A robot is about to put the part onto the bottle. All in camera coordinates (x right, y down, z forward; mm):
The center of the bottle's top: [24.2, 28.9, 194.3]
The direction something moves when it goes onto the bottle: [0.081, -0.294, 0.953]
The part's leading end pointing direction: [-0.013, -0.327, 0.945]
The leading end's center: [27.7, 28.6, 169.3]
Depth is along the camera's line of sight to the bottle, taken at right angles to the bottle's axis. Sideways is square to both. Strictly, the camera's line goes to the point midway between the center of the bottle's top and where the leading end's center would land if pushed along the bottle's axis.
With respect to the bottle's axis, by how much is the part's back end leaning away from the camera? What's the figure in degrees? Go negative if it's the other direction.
3
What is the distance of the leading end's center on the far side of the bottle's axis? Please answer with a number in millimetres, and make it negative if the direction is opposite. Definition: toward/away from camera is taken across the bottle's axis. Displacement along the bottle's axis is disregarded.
-6.7
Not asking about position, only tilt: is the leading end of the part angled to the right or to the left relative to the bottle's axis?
left
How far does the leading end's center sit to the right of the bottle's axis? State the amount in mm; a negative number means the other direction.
6.5
